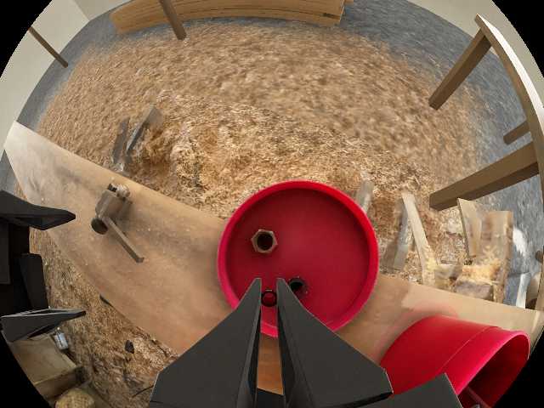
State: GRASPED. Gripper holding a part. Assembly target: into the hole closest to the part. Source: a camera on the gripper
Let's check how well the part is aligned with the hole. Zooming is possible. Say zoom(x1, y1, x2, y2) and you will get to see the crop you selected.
zoom(230, 240, 330, 340)
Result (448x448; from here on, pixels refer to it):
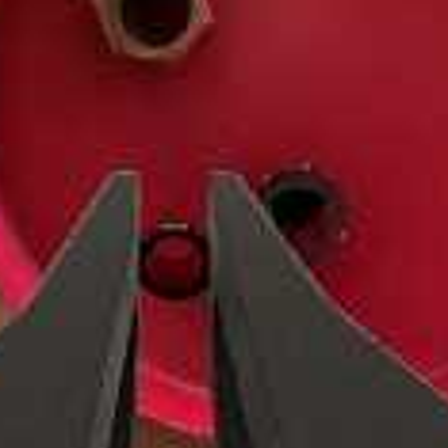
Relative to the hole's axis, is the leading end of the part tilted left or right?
Left
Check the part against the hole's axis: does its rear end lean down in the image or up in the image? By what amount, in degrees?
Down, 1 degree
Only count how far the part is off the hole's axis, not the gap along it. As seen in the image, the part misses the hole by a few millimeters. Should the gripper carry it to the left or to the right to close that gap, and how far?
To the right, 17 mm
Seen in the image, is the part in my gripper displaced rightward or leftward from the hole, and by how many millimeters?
Leftward, 17 mm
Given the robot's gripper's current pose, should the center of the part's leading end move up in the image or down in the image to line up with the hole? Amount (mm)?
Down, 2 mm
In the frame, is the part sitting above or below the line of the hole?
Above
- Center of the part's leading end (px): [173, 235]
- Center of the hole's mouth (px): [299, 220]
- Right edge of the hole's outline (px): [333, 219]
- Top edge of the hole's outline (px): [299, 187]
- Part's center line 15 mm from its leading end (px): [174, 263]
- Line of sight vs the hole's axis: 12 degrees
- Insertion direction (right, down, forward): [0.07, 0.21, 0.97]
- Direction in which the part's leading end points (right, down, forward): [-0.02, 0.20, 0.98]
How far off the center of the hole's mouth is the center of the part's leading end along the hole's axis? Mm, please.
Unclear from nearly end-on: probably 12 to 27 mm. A side view would settle it.
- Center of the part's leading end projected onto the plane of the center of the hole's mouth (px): [185, 209]
